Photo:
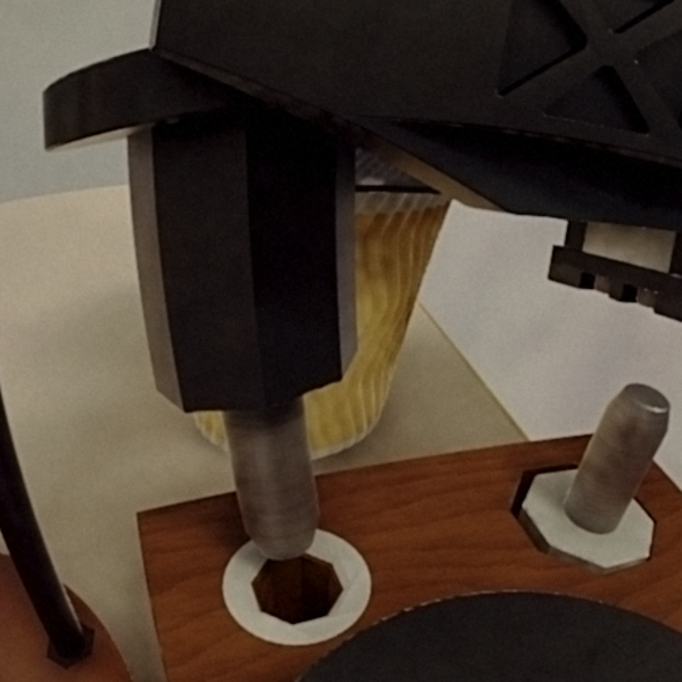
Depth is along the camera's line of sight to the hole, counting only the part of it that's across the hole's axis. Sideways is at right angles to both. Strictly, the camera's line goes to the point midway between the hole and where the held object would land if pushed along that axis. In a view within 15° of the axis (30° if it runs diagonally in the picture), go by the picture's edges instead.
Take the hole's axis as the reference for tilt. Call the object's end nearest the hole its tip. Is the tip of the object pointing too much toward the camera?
Yes
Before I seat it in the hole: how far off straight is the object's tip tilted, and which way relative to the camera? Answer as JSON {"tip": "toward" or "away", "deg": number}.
{"tip": "toward", "deg": 11.3}
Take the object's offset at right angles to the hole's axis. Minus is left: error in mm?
-1.2 mm
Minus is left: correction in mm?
1.2 mm
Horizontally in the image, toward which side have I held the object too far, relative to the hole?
The left.
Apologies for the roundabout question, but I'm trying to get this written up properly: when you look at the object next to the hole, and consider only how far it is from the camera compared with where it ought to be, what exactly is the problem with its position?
It's too far from the camera
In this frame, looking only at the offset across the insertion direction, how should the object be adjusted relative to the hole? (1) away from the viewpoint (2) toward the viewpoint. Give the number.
2
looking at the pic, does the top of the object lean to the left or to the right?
left
